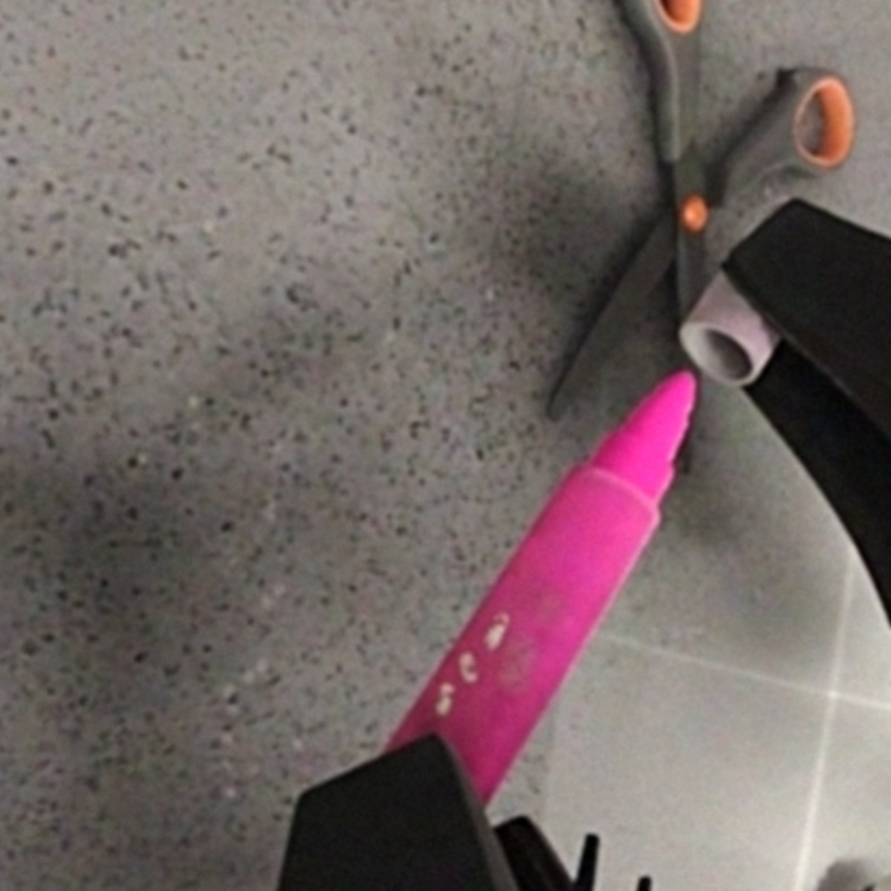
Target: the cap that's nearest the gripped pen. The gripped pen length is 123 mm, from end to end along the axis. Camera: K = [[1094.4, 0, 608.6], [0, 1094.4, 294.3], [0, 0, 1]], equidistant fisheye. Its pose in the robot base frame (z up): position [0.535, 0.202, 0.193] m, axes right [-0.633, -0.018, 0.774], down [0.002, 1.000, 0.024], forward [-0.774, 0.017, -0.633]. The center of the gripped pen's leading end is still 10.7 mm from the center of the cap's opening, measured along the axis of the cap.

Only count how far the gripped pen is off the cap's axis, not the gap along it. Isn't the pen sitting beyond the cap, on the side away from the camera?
No
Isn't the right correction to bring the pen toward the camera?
No
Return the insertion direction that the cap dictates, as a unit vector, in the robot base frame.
[-0.74, -0.67, 0.04]
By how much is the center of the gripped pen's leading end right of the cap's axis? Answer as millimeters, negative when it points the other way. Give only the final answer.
-2.5
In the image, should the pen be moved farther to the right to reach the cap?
Yes
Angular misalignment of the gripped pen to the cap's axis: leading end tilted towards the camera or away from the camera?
Away
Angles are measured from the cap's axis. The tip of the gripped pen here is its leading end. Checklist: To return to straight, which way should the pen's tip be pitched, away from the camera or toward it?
The tip should be pitched 2° toward the camera.
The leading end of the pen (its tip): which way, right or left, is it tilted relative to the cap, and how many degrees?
Left, 2°
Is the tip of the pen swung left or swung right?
It's swung left.
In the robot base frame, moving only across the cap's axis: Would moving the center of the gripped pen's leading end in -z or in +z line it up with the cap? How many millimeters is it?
-z, 2.4 mm
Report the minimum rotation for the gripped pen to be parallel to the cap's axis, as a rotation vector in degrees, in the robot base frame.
[-2, 2, 0]
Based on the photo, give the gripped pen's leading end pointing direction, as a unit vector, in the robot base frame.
[-0.74, -0.67, -0.01]
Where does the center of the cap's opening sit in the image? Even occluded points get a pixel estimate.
(720, 354)
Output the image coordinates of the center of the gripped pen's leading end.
(687, 374)
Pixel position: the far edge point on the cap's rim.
(708, 370)
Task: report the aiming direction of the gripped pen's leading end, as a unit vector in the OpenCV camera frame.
[0.47, -0.68, 0.57]
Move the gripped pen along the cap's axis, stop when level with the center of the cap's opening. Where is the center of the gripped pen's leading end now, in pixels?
(718, 328)
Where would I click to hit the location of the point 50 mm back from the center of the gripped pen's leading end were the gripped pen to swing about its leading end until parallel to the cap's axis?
(512, 630)
